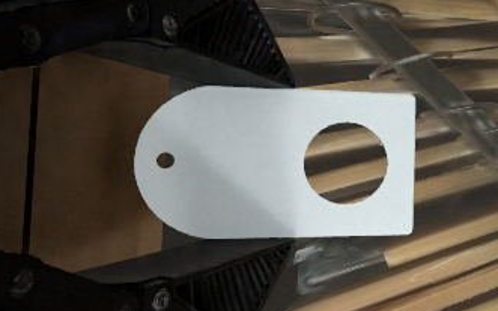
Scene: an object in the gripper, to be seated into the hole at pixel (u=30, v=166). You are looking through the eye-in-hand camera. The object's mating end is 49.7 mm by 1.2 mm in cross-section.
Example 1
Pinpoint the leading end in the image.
[134, 159]

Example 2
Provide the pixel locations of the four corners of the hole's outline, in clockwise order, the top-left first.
[33, 66], [40, 67], [28, 267], [20, 269]

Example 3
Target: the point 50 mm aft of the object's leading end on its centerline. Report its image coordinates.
[301, 162]

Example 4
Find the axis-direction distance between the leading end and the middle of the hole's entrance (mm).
8.7 mm

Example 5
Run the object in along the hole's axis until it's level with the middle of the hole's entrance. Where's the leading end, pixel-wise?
[105, 159]

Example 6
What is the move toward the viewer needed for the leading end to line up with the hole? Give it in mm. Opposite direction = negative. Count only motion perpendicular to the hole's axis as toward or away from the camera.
+32.6

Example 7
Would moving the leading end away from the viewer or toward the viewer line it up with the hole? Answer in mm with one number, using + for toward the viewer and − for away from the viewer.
+32.6

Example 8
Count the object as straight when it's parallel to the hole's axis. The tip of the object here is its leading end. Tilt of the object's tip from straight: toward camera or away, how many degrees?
Toward, 13°

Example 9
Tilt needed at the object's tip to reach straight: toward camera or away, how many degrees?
Away, 13°

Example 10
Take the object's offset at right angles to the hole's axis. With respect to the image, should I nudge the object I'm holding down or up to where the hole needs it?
down

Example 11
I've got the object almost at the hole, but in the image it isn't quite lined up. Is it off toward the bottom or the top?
top
